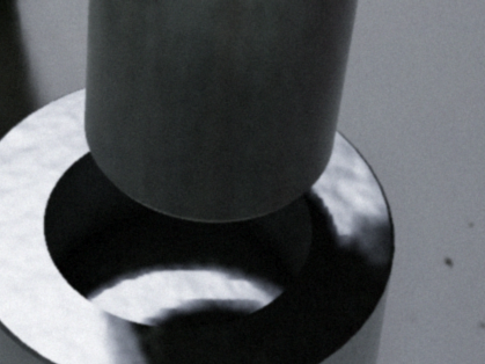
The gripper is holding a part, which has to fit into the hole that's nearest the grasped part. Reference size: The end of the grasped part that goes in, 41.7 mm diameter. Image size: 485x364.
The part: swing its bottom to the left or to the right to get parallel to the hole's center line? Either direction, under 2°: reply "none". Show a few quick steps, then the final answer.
Bottom at [209, 136]
30 mm back along its center line: [221, 4]
If it were straight, that would be at [217, 2]
The difference has a component of 3.8 px to the right
At about 6.39 px/mm, that's 3.8 / 6.39 = 0.6 mm
Its top leans asin(0.6 / 30) = 1° that way, so its bottom points to the left
So: none
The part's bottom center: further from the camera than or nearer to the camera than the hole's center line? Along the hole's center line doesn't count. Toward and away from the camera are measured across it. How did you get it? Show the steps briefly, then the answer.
Bottom at [209, 136], hole at [177, 224]
Gap along the axis ≈ 14.2 mm
Pushed straight in, it lands at [206, 194]
Its miss has a component of 31.7 px further from the camera
Scale that way ≈ 4.33 px/mm
Offset = 31.7 / 4.33 = 7.3 mm
So: Further
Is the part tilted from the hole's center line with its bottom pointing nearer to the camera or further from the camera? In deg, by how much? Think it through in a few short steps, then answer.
If it were straight, the part would be seen about 44° from end-on
It's seen about 44° from end-on
Its top leans 44 - 44 = 0°
So: 0°
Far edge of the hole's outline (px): [183, 128]
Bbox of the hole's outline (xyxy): [43, 128, 311, 327]
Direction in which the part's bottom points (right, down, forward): [-0.06, 0.62, 0.78]
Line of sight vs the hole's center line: 42°
